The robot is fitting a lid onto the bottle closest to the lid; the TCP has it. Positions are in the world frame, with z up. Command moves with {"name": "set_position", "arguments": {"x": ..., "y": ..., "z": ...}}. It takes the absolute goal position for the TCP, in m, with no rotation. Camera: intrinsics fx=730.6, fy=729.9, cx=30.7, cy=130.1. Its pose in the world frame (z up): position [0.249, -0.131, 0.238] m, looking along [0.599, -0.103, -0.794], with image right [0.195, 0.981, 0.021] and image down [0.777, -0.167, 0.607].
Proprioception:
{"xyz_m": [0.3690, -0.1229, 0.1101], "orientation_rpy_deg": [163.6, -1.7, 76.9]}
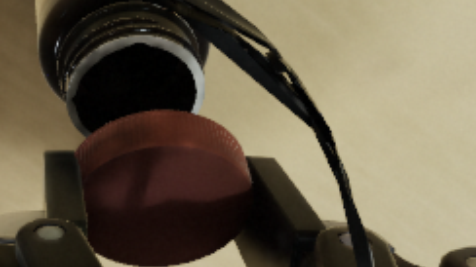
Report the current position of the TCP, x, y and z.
[0.3690, -0.1229, 0.1101]
